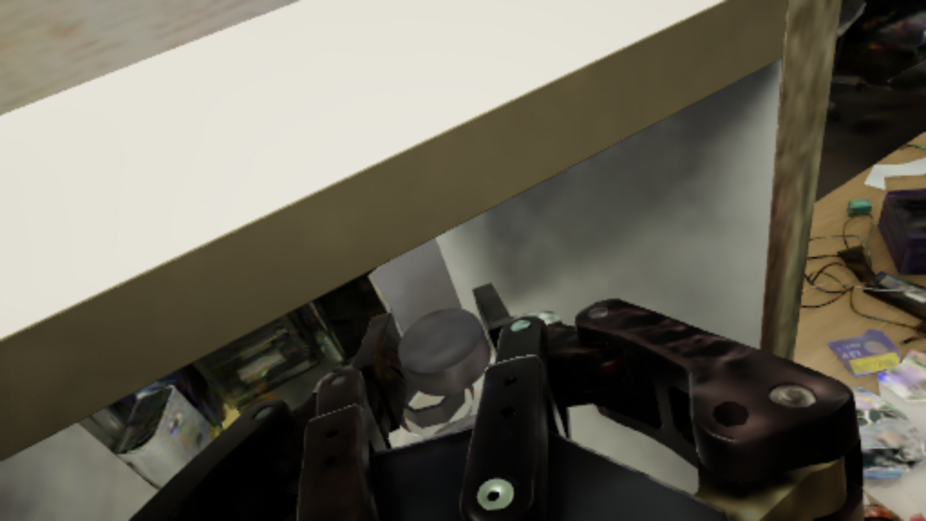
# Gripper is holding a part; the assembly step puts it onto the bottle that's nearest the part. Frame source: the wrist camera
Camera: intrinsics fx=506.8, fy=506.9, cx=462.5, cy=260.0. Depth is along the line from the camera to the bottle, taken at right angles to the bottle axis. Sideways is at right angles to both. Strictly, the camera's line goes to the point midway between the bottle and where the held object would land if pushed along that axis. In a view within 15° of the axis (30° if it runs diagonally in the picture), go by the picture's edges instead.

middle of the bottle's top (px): [426, 383]
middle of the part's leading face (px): [450, 361]
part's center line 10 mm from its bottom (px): [440, 340]
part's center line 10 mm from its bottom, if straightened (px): [440, 340]
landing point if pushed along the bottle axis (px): [452, 367]
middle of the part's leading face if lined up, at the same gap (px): [423, 377]

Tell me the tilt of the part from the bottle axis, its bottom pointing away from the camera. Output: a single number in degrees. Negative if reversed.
0

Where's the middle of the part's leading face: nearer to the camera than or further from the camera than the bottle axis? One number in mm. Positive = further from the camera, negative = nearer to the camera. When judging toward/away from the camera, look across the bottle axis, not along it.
1.2

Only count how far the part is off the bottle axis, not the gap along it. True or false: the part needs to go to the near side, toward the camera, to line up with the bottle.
True
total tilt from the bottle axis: 1°
